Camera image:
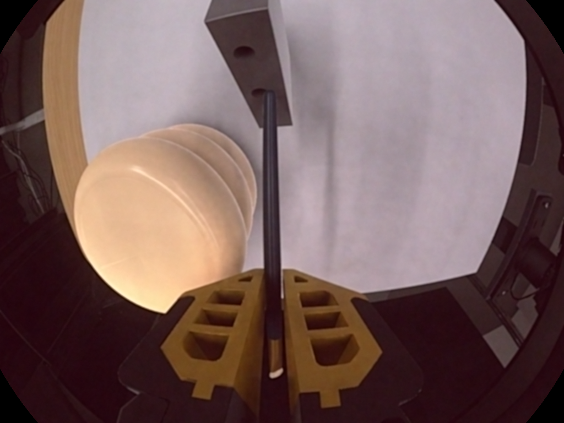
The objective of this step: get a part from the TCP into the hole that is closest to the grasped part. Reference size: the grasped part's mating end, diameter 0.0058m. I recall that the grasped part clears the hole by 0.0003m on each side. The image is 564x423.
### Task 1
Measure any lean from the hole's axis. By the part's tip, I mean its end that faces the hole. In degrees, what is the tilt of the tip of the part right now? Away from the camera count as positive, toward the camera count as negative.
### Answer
-24.8°
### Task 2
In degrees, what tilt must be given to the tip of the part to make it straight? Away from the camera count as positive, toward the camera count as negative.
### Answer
+24.8°
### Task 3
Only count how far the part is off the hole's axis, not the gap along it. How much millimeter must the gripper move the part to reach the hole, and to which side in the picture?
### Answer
3 mm to the left
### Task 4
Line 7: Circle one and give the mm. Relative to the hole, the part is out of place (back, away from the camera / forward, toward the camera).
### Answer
Forward, toward the camera, 7 mm
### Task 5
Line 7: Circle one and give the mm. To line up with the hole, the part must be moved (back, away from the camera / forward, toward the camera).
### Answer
Back, away from the camera, 7 mm
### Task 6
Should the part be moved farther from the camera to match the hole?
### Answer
Yes
